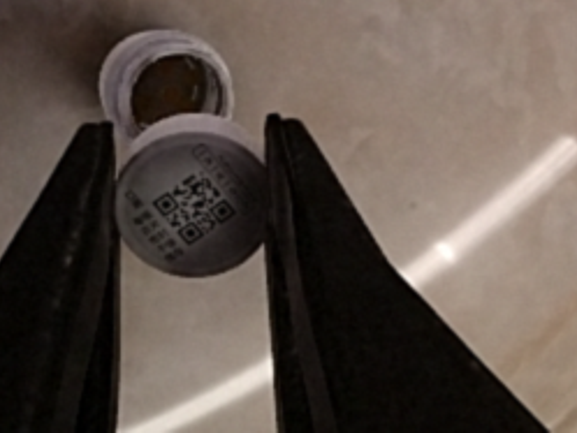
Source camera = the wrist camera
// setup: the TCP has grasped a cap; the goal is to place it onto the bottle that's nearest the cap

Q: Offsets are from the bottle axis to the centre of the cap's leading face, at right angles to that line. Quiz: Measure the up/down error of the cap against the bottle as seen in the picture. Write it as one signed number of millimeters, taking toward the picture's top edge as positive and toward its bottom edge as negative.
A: -12.8 mm
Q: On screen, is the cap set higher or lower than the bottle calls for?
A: lower
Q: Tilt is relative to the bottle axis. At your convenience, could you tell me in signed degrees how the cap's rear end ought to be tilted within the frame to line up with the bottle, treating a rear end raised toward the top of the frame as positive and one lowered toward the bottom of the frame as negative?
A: +5°
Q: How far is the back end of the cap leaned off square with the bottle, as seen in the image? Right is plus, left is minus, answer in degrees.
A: -10°
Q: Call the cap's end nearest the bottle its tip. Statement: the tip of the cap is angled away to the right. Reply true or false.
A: true
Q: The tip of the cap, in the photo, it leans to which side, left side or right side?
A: right
